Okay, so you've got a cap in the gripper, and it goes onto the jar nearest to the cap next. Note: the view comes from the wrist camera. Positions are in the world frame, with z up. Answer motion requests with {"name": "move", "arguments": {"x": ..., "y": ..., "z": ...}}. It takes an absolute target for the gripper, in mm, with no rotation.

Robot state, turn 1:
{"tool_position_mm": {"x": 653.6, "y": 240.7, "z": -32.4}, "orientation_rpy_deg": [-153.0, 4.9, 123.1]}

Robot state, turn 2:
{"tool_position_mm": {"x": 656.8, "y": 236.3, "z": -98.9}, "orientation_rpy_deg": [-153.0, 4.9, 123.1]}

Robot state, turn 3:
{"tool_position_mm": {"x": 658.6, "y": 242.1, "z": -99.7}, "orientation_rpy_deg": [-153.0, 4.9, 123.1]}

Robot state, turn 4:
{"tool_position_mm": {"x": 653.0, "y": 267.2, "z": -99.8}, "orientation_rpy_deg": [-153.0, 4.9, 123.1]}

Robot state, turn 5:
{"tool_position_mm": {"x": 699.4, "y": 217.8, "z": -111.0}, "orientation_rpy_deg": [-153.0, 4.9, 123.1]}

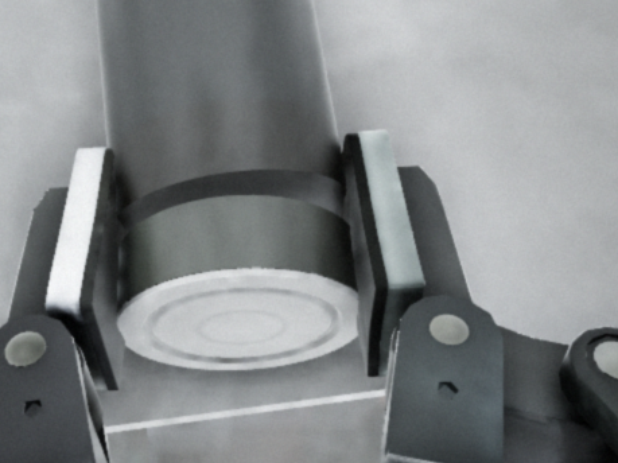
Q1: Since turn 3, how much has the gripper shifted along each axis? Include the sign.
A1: {"x": 40.8, "y": -24.3, "z": -11.3}

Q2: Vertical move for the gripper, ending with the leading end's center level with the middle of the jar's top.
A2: {"name": "move", "arguments": {"x": 699.4, "y": 217.8, "z": -118.2}}

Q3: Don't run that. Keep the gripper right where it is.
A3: {"name": "move", "arguments": {"x": 699.4, "y": 217.8, "z": -111.0}}
